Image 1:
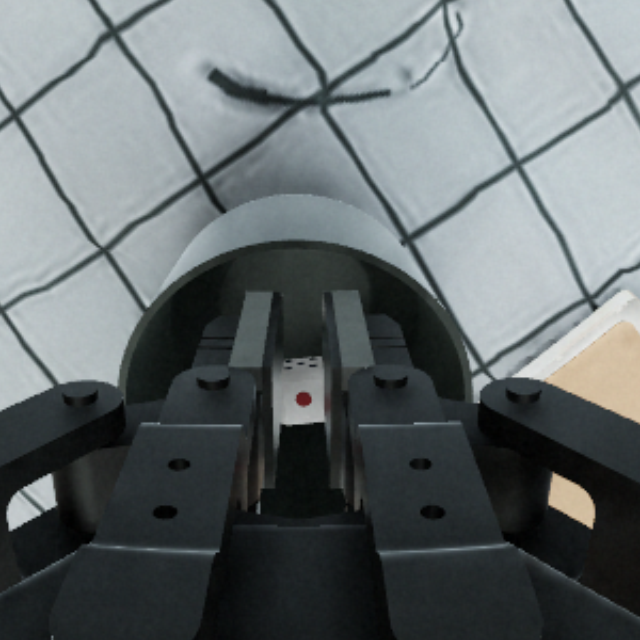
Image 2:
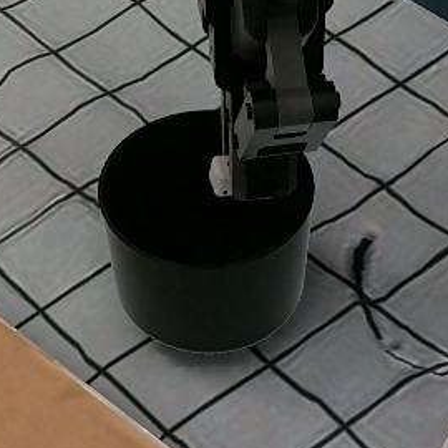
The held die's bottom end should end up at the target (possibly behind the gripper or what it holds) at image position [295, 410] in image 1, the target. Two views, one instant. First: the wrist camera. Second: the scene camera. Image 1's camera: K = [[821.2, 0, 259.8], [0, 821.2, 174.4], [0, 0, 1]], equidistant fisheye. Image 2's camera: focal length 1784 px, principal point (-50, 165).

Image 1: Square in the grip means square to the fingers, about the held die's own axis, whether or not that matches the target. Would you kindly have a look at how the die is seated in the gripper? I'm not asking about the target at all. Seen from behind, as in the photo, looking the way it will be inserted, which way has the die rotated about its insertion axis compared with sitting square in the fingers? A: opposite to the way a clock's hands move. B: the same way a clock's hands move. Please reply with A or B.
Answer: A
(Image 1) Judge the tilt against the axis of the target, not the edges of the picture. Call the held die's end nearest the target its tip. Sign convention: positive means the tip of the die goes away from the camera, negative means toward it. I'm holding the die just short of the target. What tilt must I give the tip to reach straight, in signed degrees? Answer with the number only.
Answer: -9
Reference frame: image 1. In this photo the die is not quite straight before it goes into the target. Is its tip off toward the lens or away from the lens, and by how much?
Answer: Away from the lens, 9°
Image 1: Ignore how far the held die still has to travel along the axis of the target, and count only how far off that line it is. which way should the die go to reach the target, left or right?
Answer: left
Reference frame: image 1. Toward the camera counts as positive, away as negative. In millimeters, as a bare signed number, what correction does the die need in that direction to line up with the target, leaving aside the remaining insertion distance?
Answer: -7
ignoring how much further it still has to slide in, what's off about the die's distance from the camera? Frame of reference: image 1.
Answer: it's too close
